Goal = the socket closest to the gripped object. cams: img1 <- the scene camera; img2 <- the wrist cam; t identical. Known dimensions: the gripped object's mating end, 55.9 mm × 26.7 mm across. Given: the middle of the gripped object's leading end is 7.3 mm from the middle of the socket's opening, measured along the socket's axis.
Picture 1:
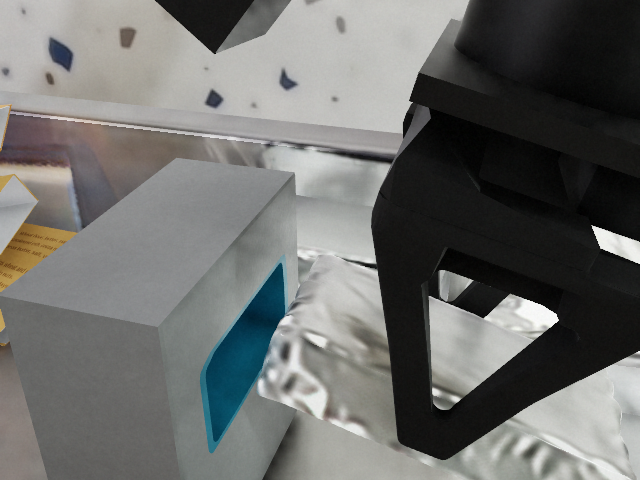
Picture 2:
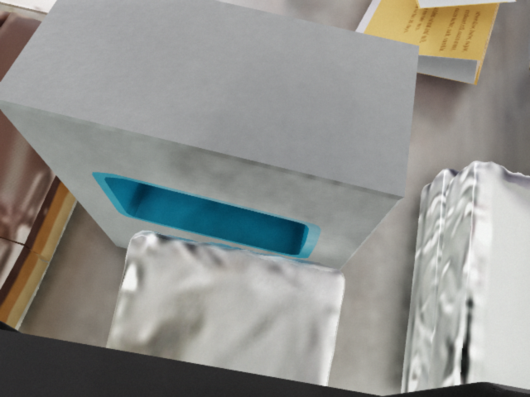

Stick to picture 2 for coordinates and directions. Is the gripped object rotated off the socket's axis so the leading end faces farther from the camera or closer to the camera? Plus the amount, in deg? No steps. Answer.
closer, 18 degrees
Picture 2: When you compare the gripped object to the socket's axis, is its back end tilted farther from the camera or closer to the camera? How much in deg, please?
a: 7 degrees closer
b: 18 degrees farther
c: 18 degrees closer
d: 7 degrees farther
b
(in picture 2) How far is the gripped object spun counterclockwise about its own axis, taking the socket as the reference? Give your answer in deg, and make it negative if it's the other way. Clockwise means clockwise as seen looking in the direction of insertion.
-8
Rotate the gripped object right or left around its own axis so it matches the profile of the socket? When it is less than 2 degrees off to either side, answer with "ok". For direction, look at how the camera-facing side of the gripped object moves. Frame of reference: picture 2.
left
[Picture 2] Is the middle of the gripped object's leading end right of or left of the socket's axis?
right
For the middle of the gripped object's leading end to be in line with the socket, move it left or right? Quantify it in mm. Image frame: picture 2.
left, 11.3 mm
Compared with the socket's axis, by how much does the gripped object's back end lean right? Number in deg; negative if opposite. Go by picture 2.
5
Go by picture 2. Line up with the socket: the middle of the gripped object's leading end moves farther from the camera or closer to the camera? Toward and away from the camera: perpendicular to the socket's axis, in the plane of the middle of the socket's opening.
farther
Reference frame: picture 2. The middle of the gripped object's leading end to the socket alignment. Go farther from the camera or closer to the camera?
farther
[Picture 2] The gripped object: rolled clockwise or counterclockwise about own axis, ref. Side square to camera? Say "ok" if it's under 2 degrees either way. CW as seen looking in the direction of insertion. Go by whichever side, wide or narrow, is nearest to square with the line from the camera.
clockwise
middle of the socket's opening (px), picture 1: (251, 345)
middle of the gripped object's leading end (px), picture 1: (286, 313)
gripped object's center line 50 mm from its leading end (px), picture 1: (434, 376)
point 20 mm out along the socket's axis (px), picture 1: (312, 357)
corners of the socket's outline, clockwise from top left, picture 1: (282, 257), (285, 329), (213, 447), (204, 365)
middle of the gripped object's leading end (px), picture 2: (242, 246)
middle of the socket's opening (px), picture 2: (208, 219)
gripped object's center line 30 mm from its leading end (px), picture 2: (219, 357)
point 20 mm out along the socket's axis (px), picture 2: (187, 284)
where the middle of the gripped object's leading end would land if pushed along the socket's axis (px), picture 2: (248, 223)
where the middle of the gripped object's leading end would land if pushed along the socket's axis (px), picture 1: (265, 309)
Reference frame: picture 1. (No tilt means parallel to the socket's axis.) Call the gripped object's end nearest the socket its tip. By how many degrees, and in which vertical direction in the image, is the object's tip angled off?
12° up
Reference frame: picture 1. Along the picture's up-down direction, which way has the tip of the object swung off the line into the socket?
Upward
